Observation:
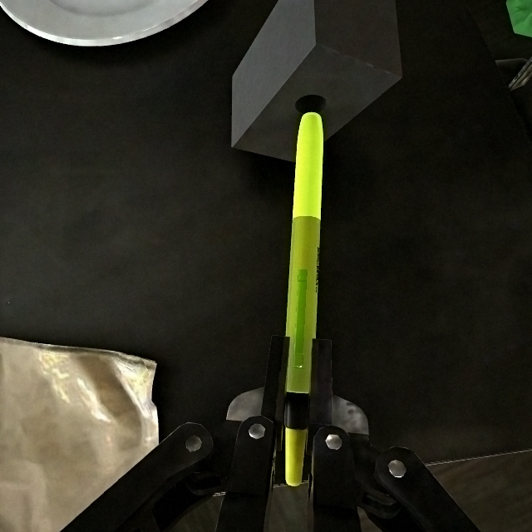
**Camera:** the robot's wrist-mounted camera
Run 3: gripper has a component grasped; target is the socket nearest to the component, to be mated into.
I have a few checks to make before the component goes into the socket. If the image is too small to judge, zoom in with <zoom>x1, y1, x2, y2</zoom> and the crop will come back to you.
<zoom>220, 70, 370, 220</zoom>
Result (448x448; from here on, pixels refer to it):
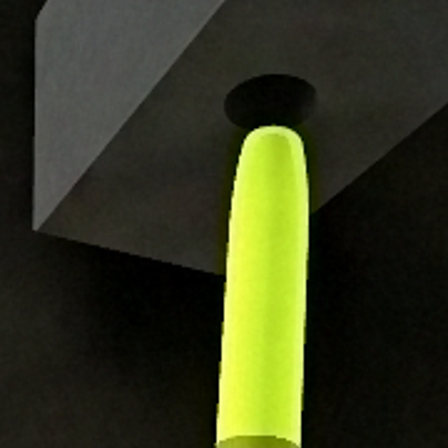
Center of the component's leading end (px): (273, 139)
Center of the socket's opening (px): (270, 104)
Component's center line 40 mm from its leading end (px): (261, 378)
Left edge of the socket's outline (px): (223, 108)
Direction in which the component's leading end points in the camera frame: [0.07, -0.98, 0.20]
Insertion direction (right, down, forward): [-0.01, -0.97, 0.23]
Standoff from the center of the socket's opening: 0.4 cm
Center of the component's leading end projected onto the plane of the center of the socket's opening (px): (272, 118)
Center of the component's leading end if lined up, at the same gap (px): (271, 125)

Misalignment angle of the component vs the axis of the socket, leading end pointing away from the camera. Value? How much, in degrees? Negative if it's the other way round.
-1

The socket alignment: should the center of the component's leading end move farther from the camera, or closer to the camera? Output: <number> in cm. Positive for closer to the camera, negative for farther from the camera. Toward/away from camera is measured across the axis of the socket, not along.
0.4

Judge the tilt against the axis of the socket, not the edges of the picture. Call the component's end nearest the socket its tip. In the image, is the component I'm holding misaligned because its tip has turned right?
Yes
